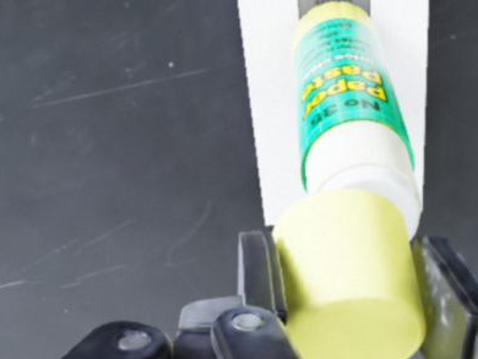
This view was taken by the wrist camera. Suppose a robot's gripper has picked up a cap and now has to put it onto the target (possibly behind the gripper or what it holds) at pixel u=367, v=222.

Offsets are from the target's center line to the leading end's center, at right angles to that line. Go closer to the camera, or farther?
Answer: Farther.

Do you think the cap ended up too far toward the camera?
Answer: Yes

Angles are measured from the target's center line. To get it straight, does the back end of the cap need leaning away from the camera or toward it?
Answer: Toward the camera

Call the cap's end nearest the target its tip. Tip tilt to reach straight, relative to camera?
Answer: 12° away from the camera.

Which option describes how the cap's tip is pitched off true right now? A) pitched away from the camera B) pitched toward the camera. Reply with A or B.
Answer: B

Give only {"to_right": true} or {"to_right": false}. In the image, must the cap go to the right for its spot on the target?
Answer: {"to_right": true}
